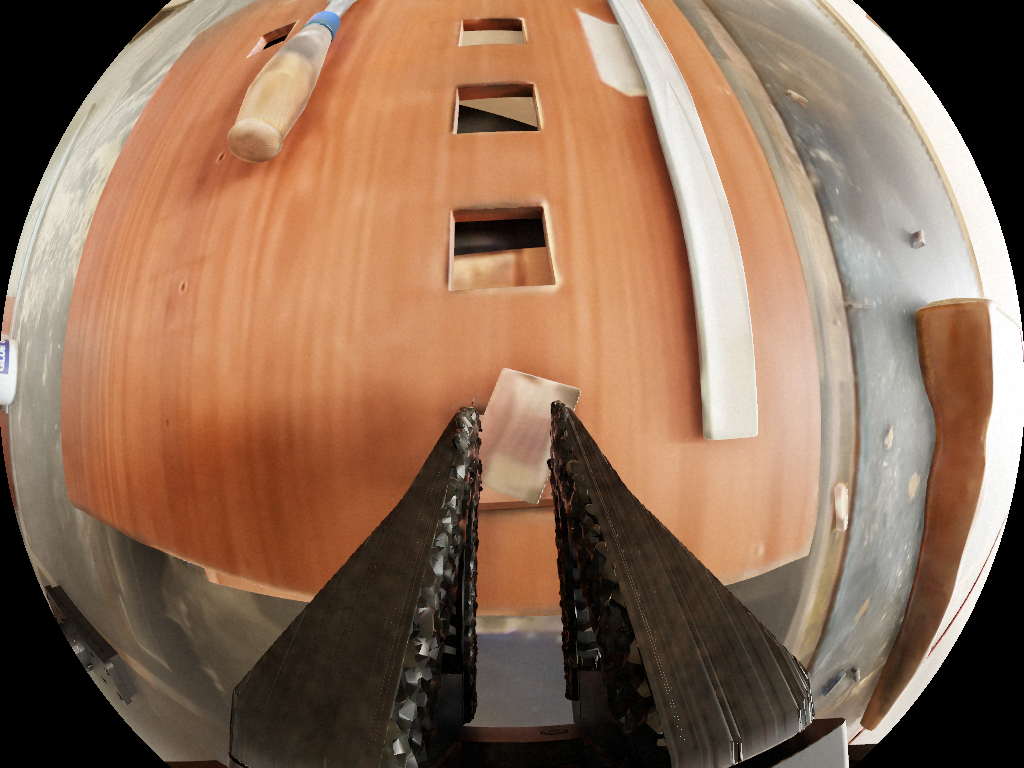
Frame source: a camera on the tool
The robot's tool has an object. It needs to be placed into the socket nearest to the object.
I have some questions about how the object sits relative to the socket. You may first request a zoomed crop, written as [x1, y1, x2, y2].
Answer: [390, 310, 640, 560]
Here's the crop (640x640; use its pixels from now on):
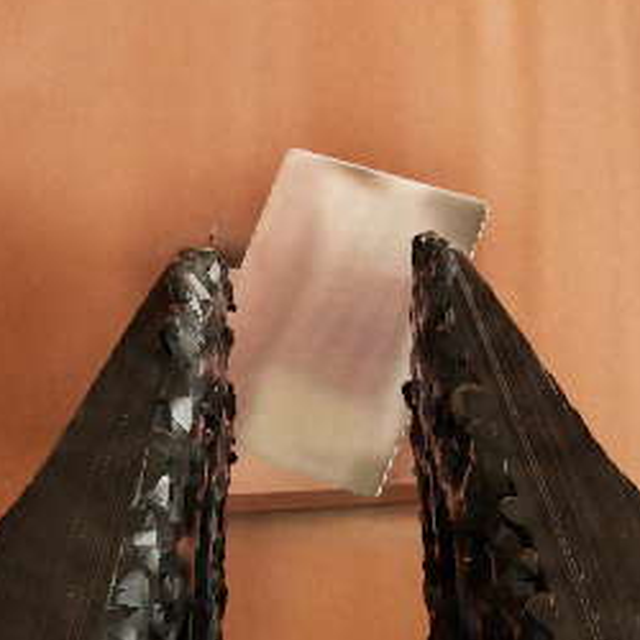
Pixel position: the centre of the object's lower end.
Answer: (330, 311)
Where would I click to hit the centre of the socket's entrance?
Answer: (301, 388)
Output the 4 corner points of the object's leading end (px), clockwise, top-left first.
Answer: (284, 129), (480, 200), (373, 479), (184, 416)
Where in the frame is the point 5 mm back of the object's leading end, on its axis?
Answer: (330, 321)
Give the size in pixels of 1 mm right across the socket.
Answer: 8.2
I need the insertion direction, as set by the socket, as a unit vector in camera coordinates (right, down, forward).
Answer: [-0.01, 0.06, 1.00]
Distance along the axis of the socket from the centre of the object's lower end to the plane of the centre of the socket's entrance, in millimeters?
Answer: Hard to tell from nearly end-on: probably 4 to 16 mm. A look from the side would settle it.
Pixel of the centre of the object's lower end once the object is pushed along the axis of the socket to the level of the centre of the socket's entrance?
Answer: (326, 304)
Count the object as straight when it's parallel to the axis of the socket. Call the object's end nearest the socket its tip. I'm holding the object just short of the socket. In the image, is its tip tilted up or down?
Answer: Up
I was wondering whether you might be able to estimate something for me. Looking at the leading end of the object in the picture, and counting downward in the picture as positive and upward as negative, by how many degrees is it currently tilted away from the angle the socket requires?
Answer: -7°
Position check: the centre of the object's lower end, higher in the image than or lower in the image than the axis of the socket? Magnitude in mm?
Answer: higher, 10.3 mm
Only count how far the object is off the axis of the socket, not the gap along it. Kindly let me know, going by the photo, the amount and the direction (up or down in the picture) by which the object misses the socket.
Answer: Up, 10.3 mm
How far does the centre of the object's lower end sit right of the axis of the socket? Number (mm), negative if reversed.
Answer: +3.1
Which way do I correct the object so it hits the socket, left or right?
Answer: left
